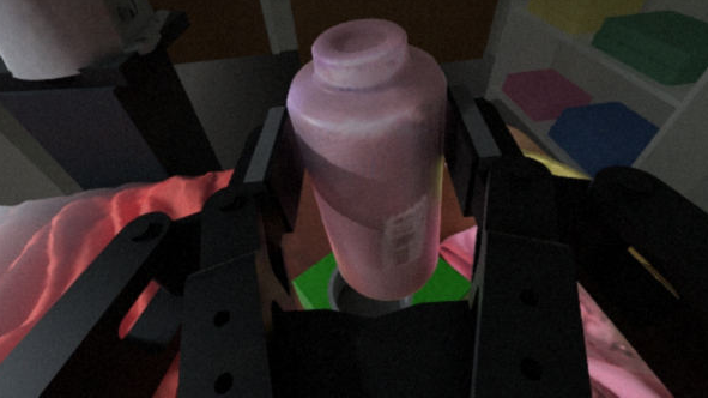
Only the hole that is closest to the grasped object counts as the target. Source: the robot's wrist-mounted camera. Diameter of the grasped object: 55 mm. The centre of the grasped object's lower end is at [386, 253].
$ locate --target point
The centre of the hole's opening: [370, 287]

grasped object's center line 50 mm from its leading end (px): [379, 197]
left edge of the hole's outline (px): [332, 286]
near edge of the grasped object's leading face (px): [387, 301]
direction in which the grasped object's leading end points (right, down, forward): [0.13, 0.66, 0.74]
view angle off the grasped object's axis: 29 degrees
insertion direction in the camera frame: [0.04, 0.71, 0.71]
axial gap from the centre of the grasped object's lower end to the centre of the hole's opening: 7.16 cm
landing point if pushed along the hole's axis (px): [384, 308]
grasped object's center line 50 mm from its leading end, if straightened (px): [389, 191]

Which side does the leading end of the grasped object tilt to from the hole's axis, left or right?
right

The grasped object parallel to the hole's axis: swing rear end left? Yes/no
no

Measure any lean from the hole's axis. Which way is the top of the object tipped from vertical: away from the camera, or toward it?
toward

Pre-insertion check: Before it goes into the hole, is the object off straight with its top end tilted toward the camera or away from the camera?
Its top end is tilted 4° toward the camera.

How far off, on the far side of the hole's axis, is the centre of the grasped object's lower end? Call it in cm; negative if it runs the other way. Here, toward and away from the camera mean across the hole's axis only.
-1.56

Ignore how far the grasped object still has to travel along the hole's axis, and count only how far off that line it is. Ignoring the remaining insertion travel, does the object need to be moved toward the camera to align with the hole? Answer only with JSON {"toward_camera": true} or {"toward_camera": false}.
{"toward_camera": false}

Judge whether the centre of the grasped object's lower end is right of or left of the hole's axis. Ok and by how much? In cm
right, 1.03 cm

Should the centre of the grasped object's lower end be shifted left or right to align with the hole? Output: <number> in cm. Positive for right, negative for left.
-1.03
